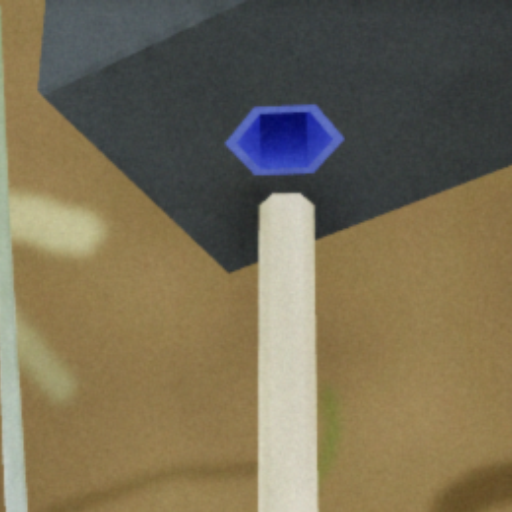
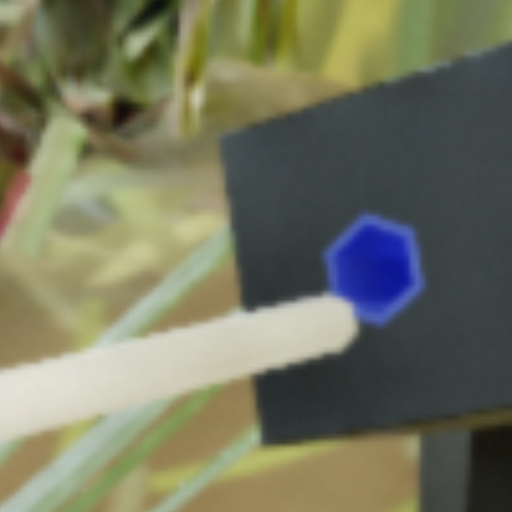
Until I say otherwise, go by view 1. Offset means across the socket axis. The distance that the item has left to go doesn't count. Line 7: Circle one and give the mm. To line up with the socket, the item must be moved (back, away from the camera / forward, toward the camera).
Forward, toward the camera, 5 mm

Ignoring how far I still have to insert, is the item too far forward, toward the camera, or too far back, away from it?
It's too far back.

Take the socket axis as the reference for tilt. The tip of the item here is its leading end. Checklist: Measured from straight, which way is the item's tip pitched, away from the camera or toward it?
The tip is pitched 10° toward the camera.
